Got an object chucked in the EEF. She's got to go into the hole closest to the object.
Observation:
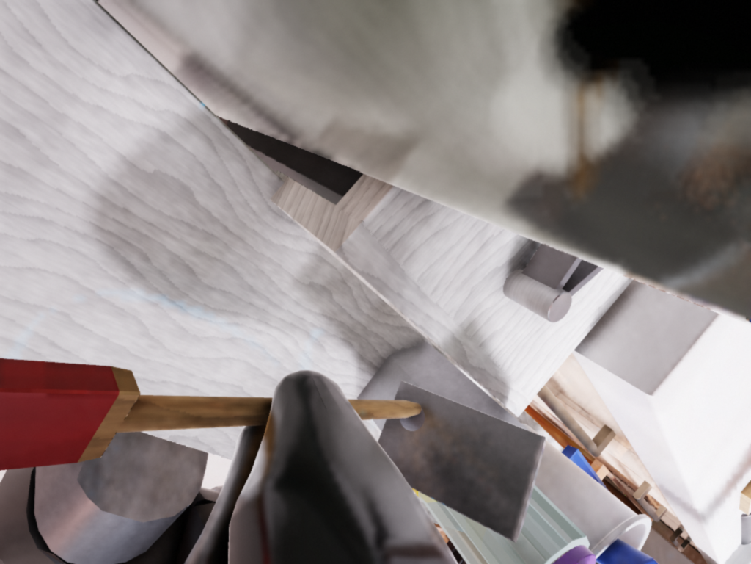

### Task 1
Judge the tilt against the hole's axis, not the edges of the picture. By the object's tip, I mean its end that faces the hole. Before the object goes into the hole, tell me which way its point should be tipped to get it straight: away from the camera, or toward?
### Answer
Away
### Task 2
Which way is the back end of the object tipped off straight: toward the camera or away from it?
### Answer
The back end is tipped away from the camera.
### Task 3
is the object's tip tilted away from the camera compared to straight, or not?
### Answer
no
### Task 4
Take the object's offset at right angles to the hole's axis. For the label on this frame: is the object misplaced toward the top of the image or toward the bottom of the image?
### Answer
Top
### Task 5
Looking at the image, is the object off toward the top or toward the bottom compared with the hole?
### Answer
It's off toward the top of the image.
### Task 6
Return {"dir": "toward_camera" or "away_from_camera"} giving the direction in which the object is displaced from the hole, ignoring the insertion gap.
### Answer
{"dir": "toward_camera"}
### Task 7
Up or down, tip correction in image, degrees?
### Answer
Down 11.3°
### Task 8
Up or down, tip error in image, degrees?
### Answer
Up 11.3°
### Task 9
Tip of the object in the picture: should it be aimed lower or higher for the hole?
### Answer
lower
